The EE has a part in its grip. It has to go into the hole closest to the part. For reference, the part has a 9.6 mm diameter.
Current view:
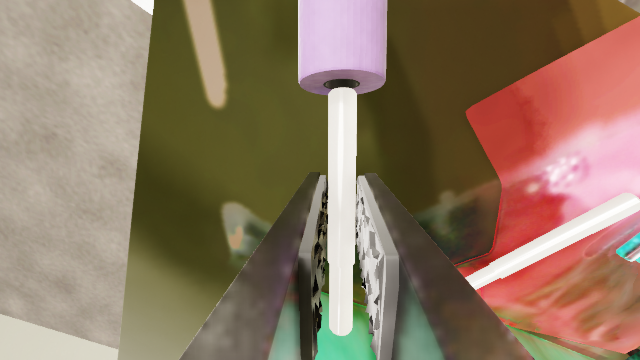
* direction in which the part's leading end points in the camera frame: [0.00, -1.00, -0.07]
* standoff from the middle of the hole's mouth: 1.5 mm
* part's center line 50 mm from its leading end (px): (341, 236)
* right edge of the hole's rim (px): (357, 84)
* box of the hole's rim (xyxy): [325, 79, 357, 89]
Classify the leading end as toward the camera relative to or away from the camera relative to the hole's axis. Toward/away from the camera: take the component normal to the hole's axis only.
away
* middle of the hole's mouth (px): (341, 84)
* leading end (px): (342, 90)
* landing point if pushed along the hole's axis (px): (342, 86)
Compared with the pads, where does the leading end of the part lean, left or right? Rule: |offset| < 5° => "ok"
ok
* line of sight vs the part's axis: 75°
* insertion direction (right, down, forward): [0.00, -1.00, -0.07]
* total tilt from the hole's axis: 0°
